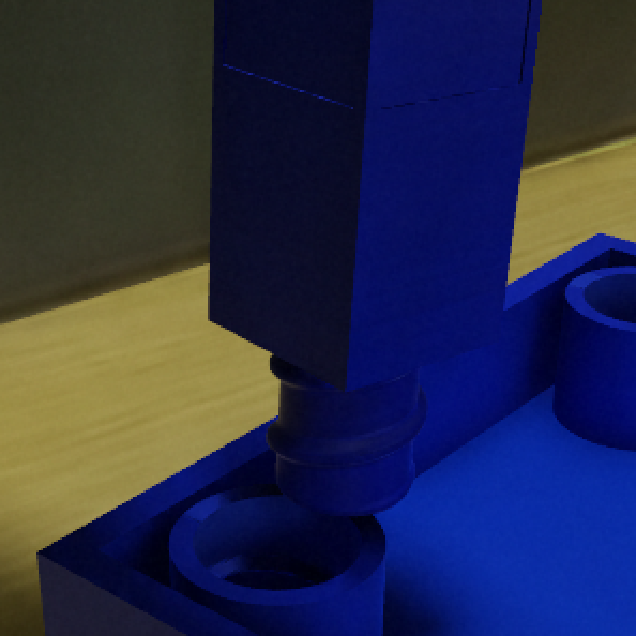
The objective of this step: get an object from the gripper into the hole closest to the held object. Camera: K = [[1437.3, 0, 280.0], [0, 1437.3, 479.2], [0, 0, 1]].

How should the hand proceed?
Tilt the object's upper end 2° left and 3° closer to the camera, pivoting on its bottom. Move the object 9.6 mm left and 11.0 mm closer to the camera. Then slide it straight in.
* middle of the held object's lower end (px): (343, 484)
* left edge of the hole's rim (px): (192, 539)
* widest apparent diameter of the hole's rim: 169 px
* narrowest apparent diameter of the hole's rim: 94 px
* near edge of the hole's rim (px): (275, 590)
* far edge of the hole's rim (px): (279, 495)
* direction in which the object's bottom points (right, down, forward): [-0.04, 0.88, 0.48]
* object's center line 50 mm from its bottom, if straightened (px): (351, 163)
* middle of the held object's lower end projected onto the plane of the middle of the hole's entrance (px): (342, 500)
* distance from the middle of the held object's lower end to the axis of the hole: 14.6 mm
